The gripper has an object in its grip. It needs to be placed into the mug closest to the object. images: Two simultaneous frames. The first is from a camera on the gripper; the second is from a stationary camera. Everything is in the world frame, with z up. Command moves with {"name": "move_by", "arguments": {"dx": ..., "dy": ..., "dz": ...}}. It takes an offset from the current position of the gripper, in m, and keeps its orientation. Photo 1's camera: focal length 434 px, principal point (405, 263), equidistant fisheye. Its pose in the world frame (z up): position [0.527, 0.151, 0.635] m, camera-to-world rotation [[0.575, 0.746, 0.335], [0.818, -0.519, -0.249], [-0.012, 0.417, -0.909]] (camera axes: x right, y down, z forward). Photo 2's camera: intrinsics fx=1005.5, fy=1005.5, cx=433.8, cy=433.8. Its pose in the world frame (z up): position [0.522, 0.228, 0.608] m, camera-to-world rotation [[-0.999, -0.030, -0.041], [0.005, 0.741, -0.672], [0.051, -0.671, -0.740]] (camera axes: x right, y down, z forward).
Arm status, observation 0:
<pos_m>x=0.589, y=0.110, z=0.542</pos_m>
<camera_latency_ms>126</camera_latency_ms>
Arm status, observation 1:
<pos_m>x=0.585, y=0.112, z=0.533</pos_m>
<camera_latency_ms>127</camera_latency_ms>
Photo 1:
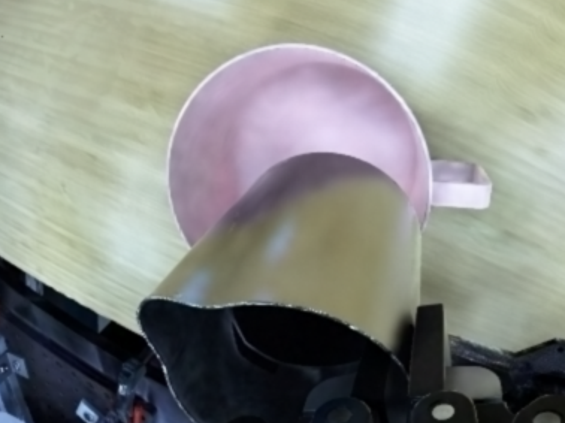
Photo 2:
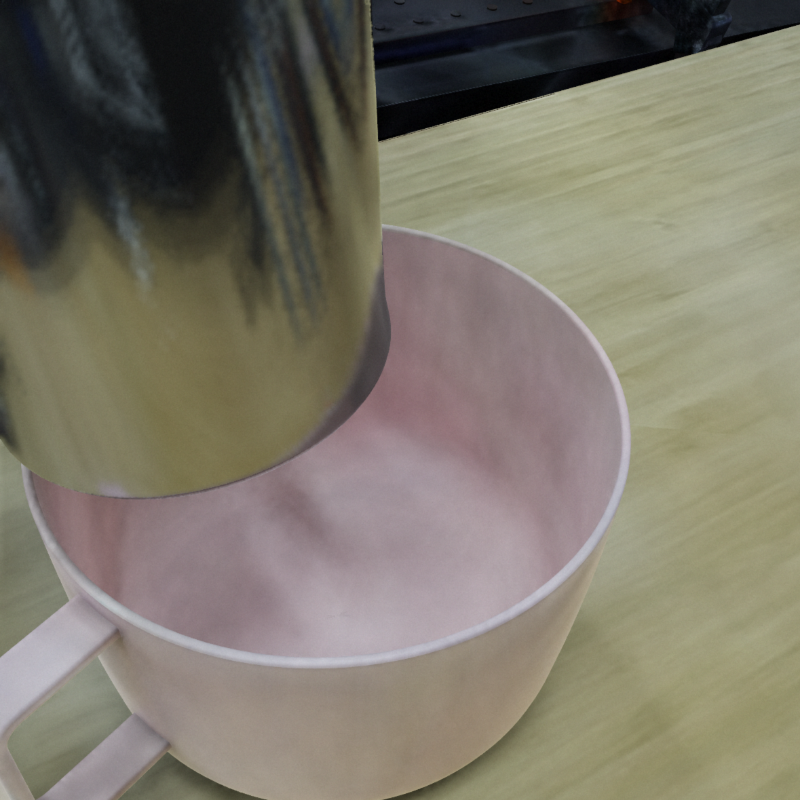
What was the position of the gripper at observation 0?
x=0.589, y=0.110, z=0.542
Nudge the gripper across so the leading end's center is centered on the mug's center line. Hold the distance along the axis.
{"name": "move_by", "arguments": {"dx": -0.025, "dy": -0.006, "dz": 0.000}}
